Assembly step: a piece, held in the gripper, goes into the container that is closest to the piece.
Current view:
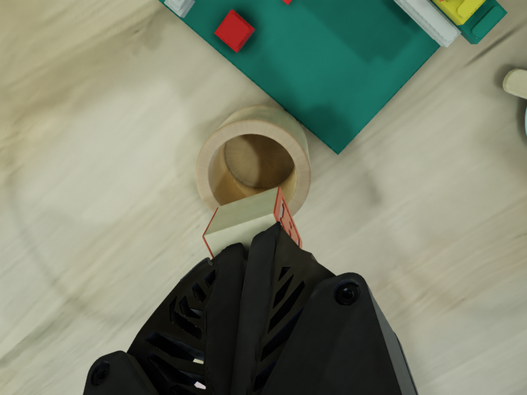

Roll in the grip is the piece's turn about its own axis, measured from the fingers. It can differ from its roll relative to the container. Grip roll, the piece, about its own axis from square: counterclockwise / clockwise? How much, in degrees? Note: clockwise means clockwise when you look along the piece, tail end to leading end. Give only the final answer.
4° clockwise
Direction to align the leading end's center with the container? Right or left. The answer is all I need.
Left
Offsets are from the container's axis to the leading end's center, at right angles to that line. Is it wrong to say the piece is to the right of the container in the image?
No
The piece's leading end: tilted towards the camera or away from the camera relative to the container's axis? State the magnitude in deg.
2° towards
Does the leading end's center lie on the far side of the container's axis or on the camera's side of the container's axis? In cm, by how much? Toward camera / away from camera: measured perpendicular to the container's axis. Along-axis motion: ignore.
1.2 cm to the far side
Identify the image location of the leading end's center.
x=260, y=224
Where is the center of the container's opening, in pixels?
x=252, y=178
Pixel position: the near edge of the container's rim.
x=263, y=135
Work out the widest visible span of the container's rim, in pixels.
89
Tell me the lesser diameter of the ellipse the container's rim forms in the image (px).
84
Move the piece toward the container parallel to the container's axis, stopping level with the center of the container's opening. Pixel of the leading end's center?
x=264, y=204
